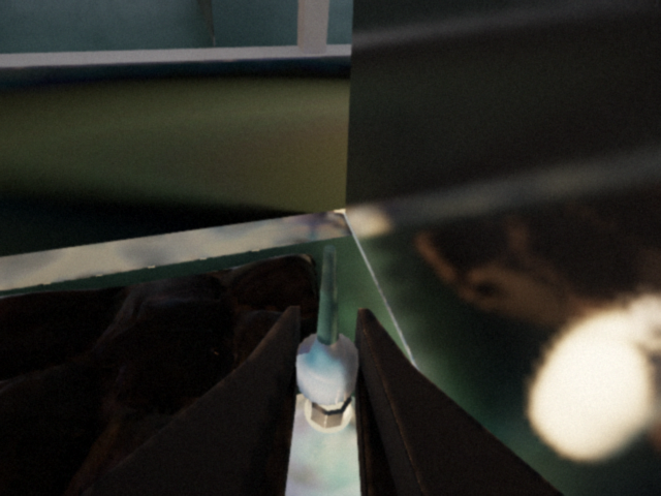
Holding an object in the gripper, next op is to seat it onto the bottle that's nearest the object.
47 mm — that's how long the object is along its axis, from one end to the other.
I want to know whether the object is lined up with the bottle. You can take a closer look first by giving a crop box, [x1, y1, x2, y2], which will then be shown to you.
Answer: [210, 240, 400, 430]
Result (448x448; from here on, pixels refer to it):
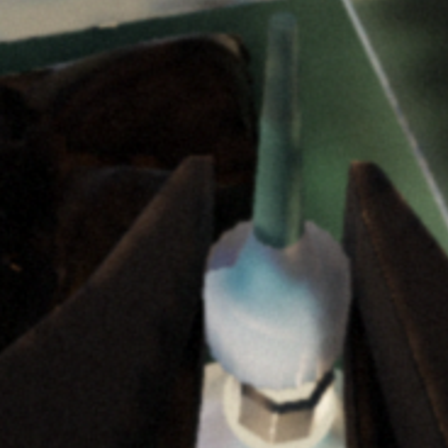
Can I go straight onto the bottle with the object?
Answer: No. Tilt the object's back end 3° right, pivoting on its leading end. Shift the object 1.7 mm right and 1.9 mm farther from the camera. Then guide it straight on.
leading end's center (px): [276, 324]
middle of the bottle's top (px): [284, 366]
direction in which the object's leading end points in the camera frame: [-0.02, 0.73, 0.68]
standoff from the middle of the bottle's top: 12.3 mm
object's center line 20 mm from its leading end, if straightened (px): [290, 216]
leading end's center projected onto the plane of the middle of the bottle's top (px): [268, 379]
